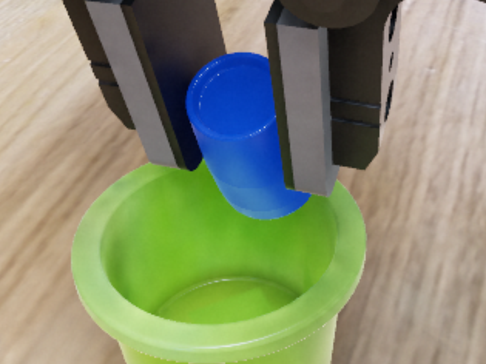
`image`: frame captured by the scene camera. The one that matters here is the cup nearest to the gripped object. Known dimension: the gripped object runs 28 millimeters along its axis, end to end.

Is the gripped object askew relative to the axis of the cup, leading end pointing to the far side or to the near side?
far side
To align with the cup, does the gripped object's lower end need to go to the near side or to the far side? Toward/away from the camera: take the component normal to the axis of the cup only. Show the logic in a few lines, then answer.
Leading end at (269, 173), cup at (219, 229)
Gap along the axis ≈ 5.1 mm
Pushed straight in, it lands at (270, 194)
Its miss has a component of 30.7 px to the far side
Scale that way ≈ 3.63 px/mm
Offset = 30.7 / 3.63 = 8.5 mm
So: near side
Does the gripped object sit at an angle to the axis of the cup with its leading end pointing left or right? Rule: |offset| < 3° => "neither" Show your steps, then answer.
Leading end at (269, 173)
20 mm back along its center line: (246, 119)
If it were straight, that would be at (265, 78)
The difference has a component of 22.4 px left
At about 6.14 px/mm, that's 22.4 / 6.14 = 3.6 mm
Its tail end leans asin(3.6 / 20) = 10° that way, so its leading end points right
So: right
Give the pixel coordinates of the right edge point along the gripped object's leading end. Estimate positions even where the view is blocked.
(319, 165)
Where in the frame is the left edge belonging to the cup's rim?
(100, 238)
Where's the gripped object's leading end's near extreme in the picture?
(278, 219)
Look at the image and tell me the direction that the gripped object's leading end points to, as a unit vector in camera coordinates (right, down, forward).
[0.18, 0.47, 0.87]
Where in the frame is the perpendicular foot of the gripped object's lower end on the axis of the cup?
(217, 207)
